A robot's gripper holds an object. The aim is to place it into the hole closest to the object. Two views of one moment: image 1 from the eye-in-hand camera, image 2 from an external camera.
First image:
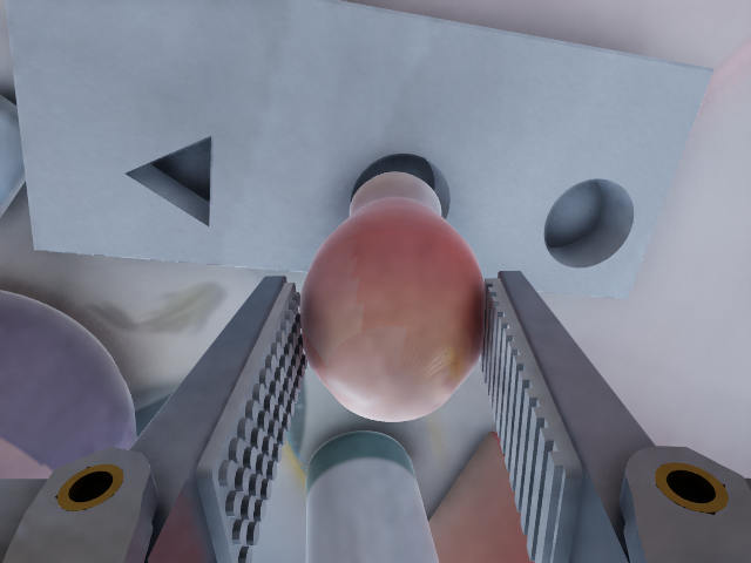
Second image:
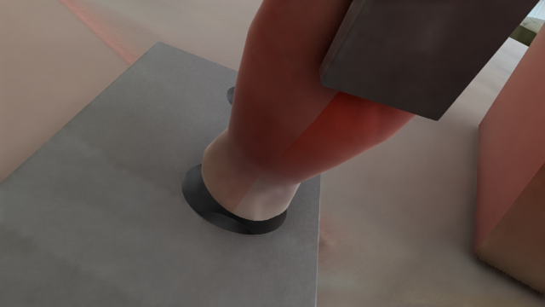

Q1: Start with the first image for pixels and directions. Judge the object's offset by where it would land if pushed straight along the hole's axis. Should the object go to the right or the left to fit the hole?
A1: It should go to the right.
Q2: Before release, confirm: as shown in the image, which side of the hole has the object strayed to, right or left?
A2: Left
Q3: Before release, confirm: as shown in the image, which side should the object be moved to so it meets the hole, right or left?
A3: Right
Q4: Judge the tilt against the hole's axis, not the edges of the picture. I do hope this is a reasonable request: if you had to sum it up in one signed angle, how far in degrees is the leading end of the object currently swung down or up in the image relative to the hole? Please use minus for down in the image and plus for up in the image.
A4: +10.5°
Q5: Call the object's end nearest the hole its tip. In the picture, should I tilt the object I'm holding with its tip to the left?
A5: Yes
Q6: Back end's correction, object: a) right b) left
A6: a
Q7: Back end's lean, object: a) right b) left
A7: b
